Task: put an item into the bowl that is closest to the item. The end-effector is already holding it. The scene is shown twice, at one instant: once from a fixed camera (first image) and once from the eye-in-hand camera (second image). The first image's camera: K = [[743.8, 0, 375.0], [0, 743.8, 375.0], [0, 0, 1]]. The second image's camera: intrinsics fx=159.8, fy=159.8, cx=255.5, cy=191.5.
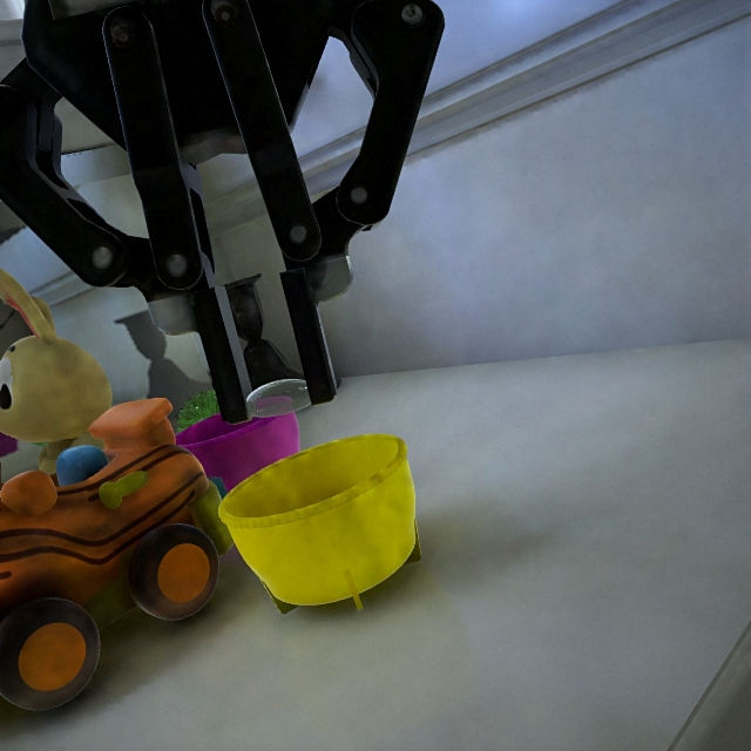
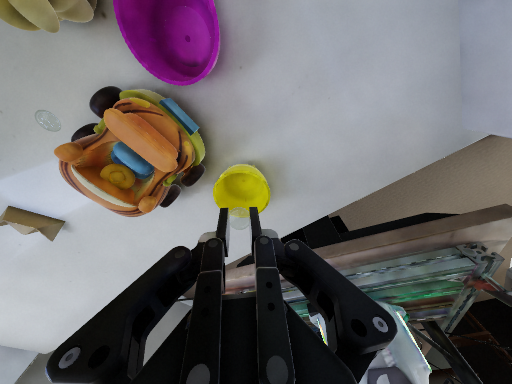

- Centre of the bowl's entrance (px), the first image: [311, 473]
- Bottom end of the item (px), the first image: [283, 408]
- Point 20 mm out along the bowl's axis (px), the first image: [289, 411]
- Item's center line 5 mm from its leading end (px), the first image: [279, 391]
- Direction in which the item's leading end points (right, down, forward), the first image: [0.24, 0.94, -0.24]
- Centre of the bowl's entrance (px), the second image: [241, 196]
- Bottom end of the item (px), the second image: [239, 217]
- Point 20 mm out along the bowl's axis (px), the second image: [240, 209]
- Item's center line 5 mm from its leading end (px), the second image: [239, 219]
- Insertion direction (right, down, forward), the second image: [0.00, -0.56, 0.83]
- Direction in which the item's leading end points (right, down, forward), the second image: [-0.09, -0.16, 0.98]
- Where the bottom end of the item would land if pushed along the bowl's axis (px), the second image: [241, 202]
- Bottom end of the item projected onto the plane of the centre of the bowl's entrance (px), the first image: [309, 481]

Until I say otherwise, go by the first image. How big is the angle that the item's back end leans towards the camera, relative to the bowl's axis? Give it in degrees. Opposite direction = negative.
-24

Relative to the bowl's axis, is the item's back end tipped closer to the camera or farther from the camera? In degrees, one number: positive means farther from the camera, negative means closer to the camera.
24

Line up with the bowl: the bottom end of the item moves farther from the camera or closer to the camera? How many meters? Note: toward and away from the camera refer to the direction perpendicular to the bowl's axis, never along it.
Farther, 0.0074 m

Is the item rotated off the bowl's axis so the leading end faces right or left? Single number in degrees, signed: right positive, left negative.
-7

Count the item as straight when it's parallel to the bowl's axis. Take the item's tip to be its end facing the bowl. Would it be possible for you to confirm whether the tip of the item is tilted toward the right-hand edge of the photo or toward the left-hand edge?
It is tilted toward the left-hand edge.
